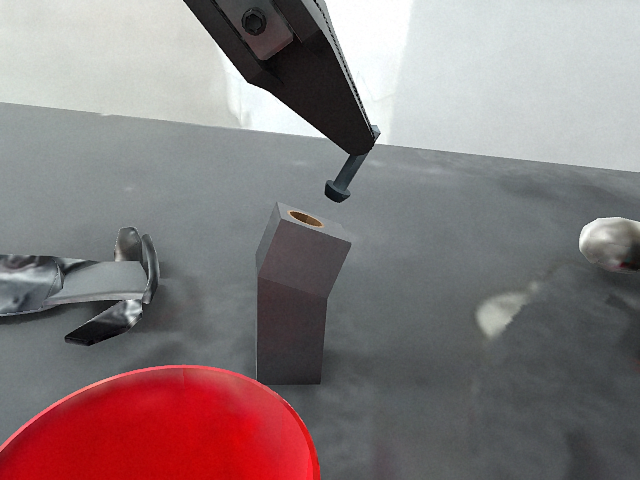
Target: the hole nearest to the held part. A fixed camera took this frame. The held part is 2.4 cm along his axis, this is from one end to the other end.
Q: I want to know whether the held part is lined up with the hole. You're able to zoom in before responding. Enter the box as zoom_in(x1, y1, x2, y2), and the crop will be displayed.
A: zoom_in(230, 80, 410, 260)
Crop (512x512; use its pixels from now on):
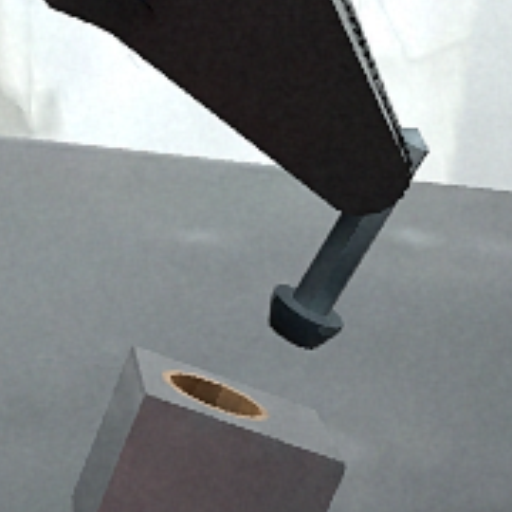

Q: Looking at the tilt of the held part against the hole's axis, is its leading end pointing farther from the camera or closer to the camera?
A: Farther

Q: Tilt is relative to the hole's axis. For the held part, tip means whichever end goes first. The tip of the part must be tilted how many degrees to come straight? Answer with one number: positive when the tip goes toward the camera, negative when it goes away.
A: +9°

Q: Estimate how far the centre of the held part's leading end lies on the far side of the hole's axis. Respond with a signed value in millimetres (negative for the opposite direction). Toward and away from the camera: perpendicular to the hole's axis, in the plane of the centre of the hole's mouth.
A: -1.3

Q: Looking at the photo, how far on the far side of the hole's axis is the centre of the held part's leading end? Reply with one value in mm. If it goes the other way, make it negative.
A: -1.3
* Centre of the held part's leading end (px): [290, 337]
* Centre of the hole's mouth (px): [216, 395]
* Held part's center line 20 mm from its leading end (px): [396, 162]
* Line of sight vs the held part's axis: 70°
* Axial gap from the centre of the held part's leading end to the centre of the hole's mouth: 8.5 mm
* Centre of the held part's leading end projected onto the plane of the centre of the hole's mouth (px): [256, 415]
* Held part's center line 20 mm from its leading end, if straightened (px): [372, 144]
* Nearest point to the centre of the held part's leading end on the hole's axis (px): [248, 317]
